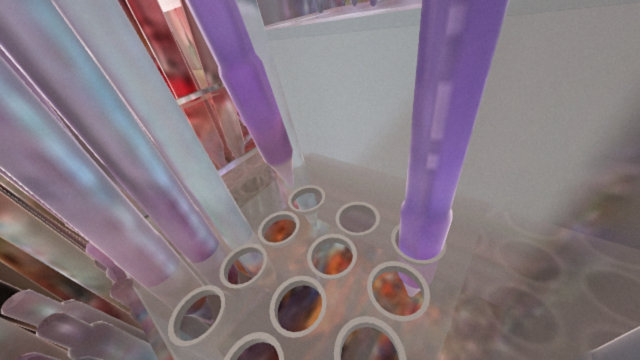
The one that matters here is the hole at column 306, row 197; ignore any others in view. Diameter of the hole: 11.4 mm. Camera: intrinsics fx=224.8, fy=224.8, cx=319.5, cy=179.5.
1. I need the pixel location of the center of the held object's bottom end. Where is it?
(292, 186)
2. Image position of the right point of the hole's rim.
(321, 193)
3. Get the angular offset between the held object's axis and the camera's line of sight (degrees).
48 degrees
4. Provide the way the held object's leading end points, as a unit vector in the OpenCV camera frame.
[0.22, 0.70, 0.68]
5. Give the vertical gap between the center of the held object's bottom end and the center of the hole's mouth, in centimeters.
0.09 cm
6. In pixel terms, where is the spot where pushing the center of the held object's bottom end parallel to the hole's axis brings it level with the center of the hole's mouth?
(292, 188)
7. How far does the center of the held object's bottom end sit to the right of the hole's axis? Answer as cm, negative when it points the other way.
-0.39
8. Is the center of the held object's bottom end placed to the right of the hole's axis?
no
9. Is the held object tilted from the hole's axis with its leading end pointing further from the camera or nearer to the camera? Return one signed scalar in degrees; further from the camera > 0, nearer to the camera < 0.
+4
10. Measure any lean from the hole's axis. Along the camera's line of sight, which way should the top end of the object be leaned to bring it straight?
Away from the camera
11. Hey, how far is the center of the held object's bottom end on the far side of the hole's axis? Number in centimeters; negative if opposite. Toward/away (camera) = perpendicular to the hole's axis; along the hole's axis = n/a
+0.76
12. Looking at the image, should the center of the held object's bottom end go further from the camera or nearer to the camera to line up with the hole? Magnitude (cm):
nearer, 0.76 cm
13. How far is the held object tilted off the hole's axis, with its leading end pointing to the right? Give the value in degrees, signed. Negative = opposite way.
+4
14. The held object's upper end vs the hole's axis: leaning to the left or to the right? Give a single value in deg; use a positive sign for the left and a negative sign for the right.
+4
